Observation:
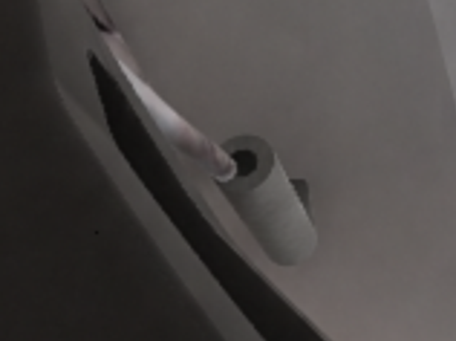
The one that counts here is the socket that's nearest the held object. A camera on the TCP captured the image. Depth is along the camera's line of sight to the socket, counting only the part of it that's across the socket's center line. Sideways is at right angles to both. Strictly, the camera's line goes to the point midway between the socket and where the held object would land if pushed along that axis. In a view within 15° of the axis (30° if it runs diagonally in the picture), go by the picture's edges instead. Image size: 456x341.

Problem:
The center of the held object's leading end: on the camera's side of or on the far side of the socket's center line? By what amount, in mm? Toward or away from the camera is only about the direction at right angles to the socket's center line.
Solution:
2 mm to the camera's side

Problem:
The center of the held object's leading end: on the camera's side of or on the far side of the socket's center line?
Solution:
camera's side

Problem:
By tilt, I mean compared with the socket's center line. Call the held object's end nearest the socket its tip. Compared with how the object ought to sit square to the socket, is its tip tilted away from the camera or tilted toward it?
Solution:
Away from the camera

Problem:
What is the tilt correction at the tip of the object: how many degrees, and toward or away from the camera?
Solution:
10° toward the camera

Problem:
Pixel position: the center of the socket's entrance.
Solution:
(242, 163)

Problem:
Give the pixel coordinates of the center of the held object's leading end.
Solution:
(224, 169)

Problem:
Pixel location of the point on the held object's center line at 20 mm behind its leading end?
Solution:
(186, 141)

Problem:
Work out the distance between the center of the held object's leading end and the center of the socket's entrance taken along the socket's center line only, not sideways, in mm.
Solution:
4

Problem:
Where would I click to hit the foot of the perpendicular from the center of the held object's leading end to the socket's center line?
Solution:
(236, 153)

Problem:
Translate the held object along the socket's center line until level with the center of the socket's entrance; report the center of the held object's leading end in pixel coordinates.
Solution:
(230, 178)

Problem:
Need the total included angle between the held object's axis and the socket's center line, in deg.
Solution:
12
